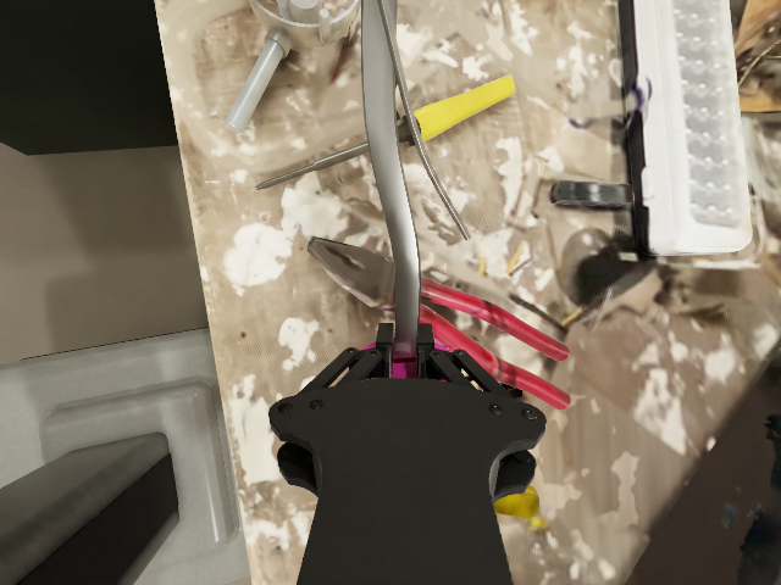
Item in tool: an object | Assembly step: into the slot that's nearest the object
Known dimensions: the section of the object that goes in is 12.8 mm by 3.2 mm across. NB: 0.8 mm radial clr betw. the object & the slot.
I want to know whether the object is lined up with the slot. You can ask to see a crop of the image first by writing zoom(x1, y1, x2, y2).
zoom(340, 270, 470, 400)
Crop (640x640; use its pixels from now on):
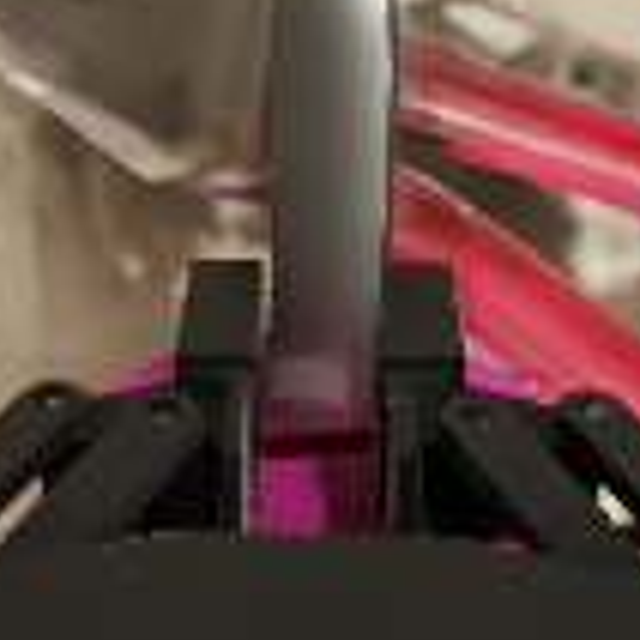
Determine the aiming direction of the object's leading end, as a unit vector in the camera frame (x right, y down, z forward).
[0.07, 0.89, 0.44]
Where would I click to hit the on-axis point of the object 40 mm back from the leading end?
[301, 79]
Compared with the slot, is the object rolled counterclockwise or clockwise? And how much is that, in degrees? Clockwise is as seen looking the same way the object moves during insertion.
Clockwise, 14.2°
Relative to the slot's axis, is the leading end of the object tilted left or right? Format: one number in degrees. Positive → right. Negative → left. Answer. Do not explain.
3.3
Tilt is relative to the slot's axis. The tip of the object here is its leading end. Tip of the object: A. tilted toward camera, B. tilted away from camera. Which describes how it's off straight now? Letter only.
B
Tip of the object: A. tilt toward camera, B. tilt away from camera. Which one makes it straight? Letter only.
A
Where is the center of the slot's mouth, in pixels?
[321, 443]
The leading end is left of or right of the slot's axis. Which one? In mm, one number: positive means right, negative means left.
0.1
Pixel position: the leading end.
[323, 418]
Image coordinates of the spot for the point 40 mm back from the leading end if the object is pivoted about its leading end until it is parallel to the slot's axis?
[325, 59]
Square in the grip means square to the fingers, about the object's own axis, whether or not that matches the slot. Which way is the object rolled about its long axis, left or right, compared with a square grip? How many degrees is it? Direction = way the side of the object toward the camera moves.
Left, 3.5°
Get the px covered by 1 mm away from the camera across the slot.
4.8
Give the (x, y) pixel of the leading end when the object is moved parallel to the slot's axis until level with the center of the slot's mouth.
[322, 463]
